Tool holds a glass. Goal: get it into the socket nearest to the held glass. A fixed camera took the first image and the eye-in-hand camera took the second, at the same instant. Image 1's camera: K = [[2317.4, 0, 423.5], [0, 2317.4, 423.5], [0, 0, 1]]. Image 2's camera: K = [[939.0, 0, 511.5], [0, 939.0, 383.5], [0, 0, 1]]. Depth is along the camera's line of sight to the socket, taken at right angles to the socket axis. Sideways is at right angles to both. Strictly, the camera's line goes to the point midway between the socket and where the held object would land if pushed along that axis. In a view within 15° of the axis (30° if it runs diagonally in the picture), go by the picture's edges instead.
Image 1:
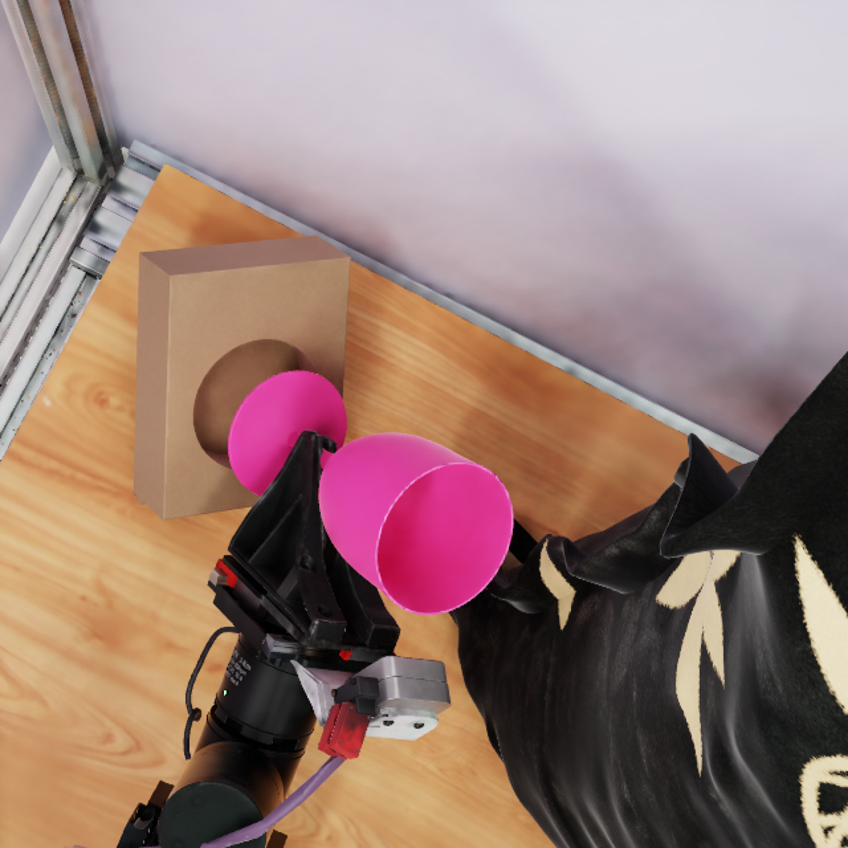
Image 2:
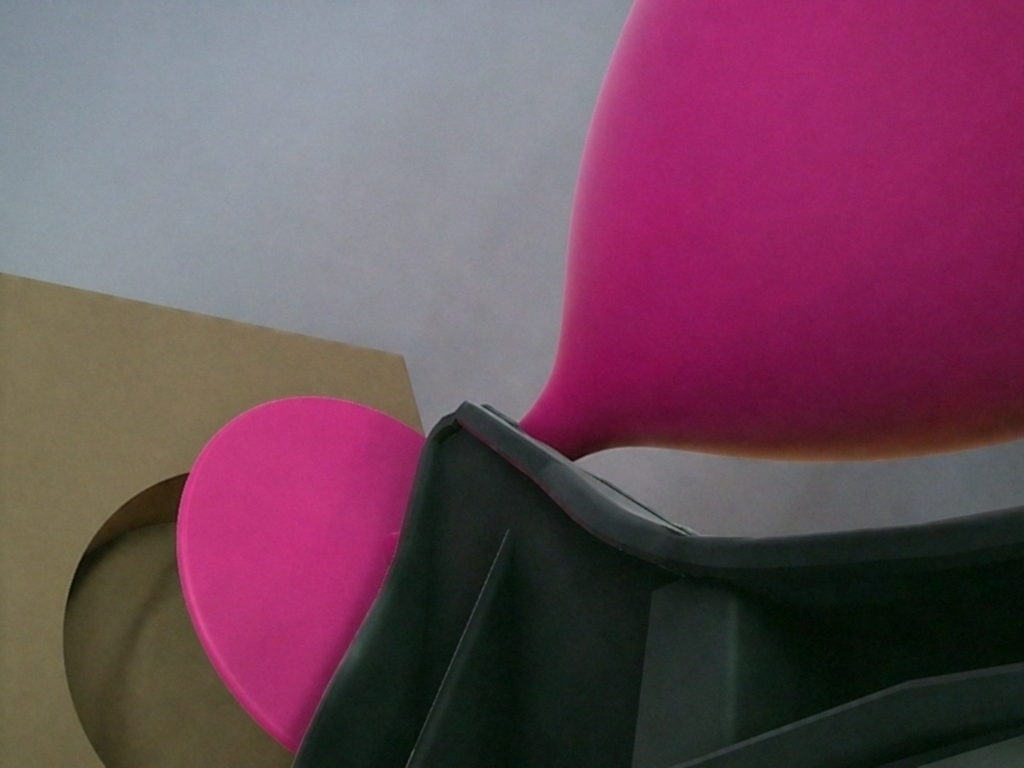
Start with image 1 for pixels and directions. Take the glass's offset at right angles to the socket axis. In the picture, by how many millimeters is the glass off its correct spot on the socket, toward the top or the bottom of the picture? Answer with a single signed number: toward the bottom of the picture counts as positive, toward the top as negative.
+2.1 mm

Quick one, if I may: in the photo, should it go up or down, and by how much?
Up, 2.1 mm

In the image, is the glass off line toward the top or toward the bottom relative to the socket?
Toward the bottom

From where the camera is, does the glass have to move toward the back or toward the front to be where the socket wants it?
front

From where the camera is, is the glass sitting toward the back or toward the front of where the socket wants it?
back

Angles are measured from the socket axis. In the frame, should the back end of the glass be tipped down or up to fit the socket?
down

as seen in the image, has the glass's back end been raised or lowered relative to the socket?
it's been raised.

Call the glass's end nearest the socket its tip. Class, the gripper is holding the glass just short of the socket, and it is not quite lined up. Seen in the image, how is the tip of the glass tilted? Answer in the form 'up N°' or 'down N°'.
down 3°
